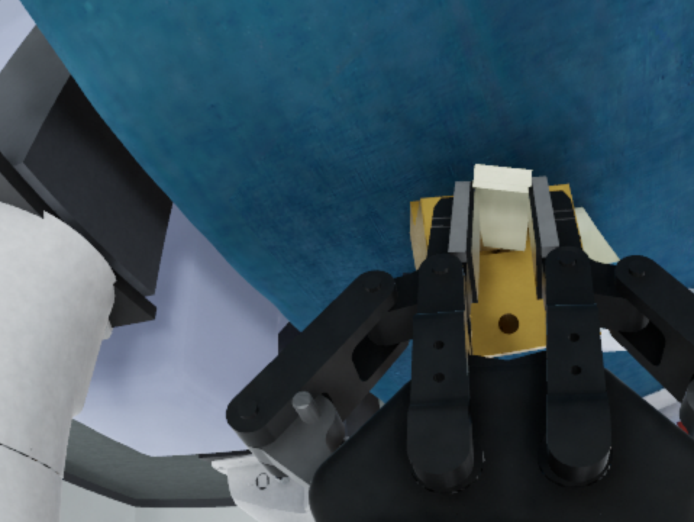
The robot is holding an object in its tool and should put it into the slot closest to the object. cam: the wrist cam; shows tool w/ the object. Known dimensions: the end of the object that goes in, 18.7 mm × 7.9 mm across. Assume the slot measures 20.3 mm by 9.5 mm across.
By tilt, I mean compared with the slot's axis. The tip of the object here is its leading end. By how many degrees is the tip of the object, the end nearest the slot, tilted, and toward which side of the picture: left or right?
13° to the right

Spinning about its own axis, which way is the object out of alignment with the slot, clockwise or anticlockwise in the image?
It's out clockwise.

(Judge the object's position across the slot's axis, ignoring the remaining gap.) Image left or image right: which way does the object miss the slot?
Image right

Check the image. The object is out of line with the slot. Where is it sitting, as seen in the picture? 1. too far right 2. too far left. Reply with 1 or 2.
1

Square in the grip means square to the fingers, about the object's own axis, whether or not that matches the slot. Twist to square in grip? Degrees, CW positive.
-10°

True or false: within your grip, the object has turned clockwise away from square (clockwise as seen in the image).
True

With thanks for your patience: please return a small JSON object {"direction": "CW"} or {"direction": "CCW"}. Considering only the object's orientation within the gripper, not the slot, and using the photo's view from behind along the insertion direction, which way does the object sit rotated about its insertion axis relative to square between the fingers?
{"direction": "CW"}
